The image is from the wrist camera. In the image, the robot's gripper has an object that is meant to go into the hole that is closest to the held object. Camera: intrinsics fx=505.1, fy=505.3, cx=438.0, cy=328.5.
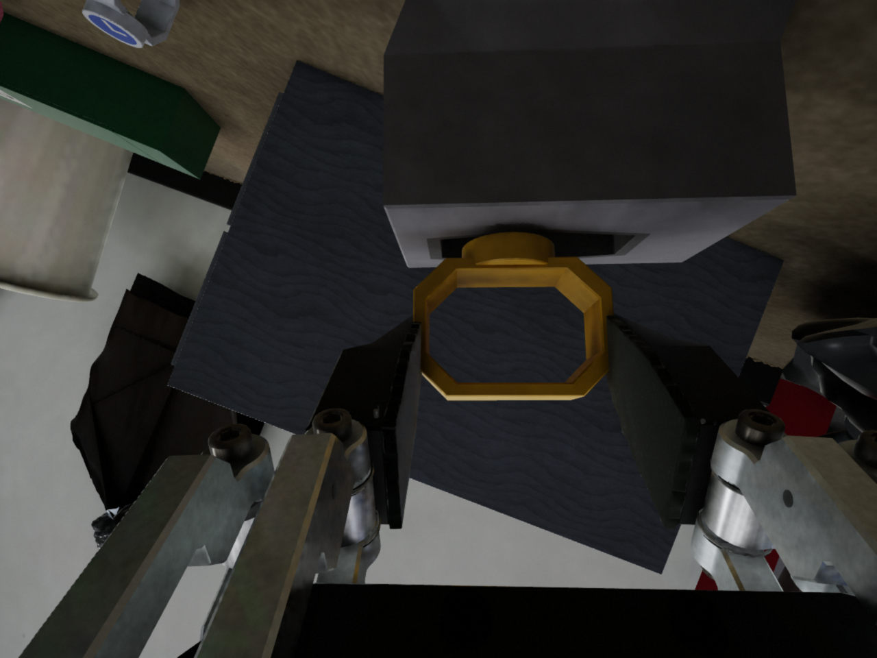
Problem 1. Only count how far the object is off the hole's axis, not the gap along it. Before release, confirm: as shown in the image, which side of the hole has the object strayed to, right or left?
Left
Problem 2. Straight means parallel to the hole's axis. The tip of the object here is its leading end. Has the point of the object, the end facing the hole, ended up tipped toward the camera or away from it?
Away from it
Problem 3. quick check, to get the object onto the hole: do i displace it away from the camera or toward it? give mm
away from the camera, 11.0 mm
